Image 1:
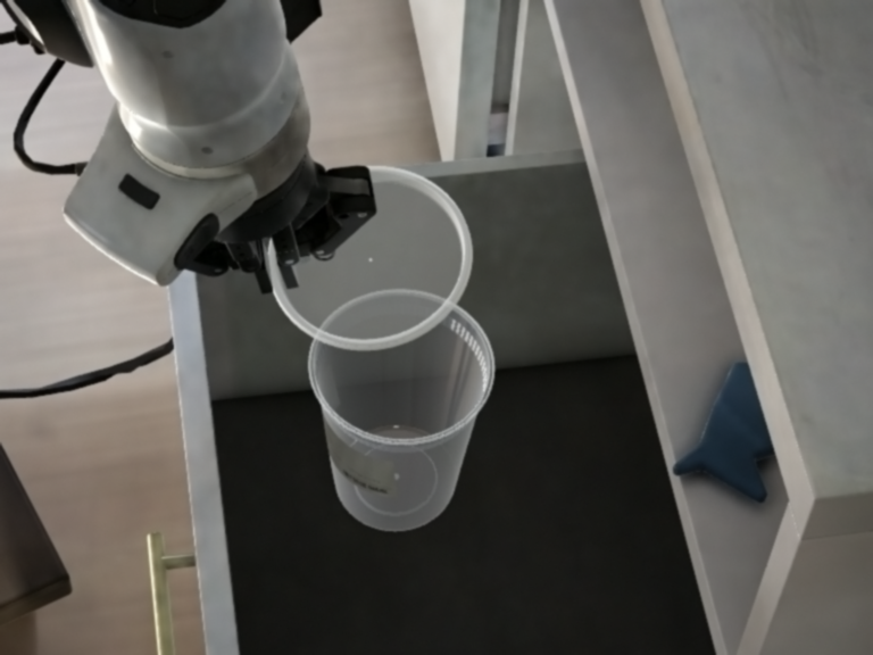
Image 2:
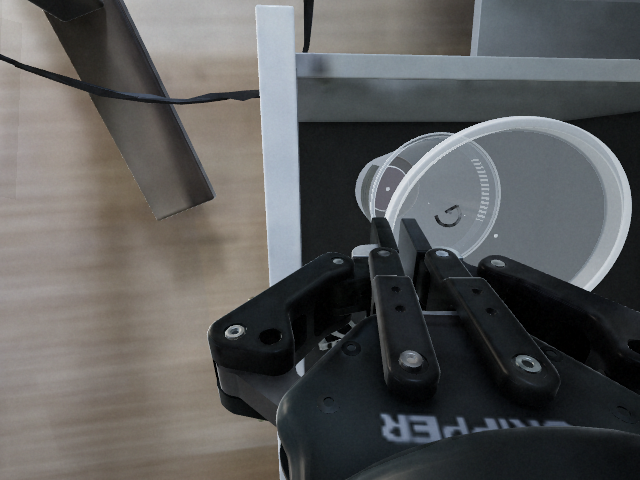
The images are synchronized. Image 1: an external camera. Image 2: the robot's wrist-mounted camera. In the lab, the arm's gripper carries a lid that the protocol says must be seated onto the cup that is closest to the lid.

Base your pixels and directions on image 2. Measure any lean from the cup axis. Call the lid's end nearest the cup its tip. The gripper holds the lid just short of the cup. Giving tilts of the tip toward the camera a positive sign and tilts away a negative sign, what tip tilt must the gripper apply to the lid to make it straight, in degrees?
+5°
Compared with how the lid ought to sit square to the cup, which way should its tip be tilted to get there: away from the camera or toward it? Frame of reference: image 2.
Toward it
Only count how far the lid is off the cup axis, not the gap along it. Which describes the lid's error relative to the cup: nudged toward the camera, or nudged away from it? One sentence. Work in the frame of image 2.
It's nudged toward the camera.
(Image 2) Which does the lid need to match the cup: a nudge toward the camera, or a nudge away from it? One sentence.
It needs a nudge away from the camera.
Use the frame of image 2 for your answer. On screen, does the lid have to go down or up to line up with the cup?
Up
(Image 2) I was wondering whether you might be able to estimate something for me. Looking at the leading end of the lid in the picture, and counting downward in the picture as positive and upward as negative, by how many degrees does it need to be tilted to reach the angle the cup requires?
+12°
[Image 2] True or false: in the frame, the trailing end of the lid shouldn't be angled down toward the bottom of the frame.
True
